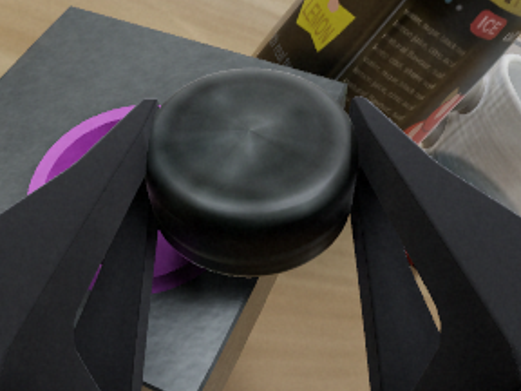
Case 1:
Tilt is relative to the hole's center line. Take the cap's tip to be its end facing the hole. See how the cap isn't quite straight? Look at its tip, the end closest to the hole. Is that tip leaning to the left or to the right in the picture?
Left
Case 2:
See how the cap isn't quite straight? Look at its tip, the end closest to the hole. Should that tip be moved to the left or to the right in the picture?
Right
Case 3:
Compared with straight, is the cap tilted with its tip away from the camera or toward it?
It's tilted with its tip toward the camera.
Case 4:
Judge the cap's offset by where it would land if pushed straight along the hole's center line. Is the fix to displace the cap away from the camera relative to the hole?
Yes
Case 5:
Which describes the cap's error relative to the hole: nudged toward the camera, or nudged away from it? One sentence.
It's nudged toward the camera.
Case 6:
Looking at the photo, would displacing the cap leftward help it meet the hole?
Yes
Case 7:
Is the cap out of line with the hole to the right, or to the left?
right
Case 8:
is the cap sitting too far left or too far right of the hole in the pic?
too far right
